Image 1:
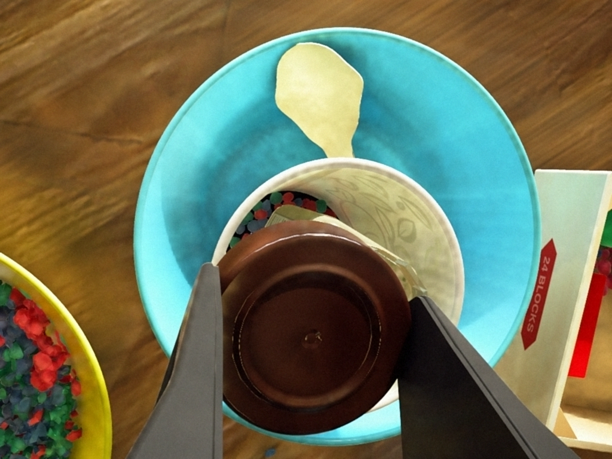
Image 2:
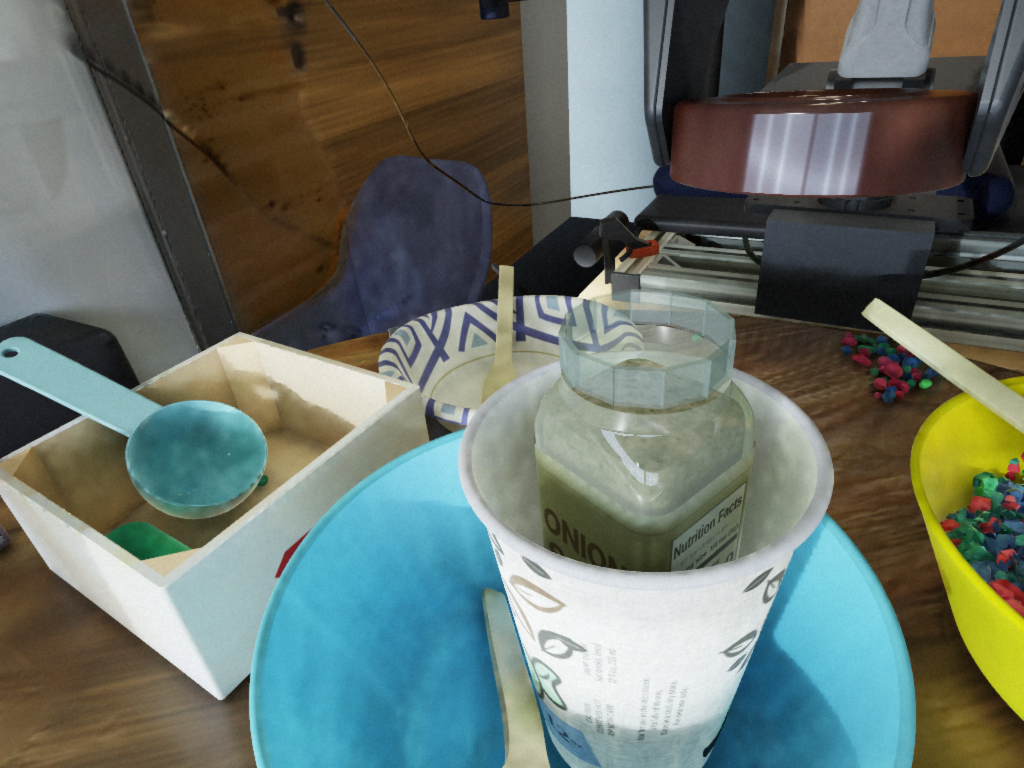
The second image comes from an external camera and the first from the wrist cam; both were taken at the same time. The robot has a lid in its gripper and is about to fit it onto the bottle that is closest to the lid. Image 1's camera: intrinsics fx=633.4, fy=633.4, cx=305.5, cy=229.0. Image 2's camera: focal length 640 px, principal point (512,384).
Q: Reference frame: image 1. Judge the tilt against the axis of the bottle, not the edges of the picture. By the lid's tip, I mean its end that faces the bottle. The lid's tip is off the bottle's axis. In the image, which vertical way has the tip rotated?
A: Up
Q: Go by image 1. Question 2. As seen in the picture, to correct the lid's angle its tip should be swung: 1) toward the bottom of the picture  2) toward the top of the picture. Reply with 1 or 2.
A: 1
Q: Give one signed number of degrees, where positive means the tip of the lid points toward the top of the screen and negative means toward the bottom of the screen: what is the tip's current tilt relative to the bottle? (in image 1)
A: 7
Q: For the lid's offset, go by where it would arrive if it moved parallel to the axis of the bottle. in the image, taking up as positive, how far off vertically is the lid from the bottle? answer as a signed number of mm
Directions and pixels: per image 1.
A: +9 mm
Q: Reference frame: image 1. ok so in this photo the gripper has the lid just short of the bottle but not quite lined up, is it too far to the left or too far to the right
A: too far to the left
